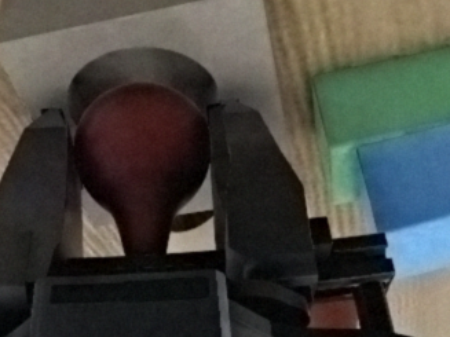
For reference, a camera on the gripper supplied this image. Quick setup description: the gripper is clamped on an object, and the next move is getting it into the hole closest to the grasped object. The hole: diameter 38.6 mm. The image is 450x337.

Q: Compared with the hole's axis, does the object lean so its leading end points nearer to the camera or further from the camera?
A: further
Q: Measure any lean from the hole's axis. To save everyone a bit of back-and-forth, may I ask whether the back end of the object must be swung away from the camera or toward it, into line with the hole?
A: Away
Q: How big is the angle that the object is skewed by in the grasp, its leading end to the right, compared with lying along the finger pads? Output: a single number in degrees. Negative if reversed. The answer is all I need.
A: 0
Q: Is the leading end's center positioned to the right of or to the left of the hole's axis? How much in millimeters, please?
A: 0 mm
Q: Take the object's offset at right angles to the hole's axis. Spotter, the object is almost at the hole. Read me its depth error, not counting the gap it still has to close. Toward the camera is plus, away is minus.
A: -2 mm
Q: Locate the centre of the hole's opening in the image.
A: (143, 103)
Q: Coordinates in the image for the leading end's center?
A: (141, 123)
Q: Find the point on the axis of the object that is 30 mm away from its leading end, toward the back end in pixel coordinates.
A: (144, 219)
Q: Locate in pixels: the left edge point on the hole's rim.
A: (66, 103)
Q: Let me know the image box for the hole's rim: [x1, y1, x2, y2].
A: [66, 46, 218, 151]
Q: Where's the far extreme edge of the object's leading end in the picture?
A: (142, 162)
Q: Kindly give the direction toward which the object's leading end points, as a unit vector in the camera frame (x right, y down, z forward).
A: [0.00, -0.61, 0.79]
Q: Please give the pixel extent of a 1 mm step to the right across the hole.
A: 4.0
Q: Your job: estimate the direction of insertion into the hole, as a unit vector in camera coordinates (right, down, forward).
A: [0.02, -0.66, 0.75]
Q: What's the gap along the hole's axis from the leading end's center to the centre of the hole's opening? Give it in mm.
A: 5 mm
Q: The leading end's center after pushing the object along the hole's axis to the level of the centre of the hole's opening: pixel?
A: (141, 108)
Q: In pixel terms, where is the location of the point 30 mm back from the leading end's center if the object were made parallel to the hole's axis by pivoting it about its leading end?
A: (141, 224)
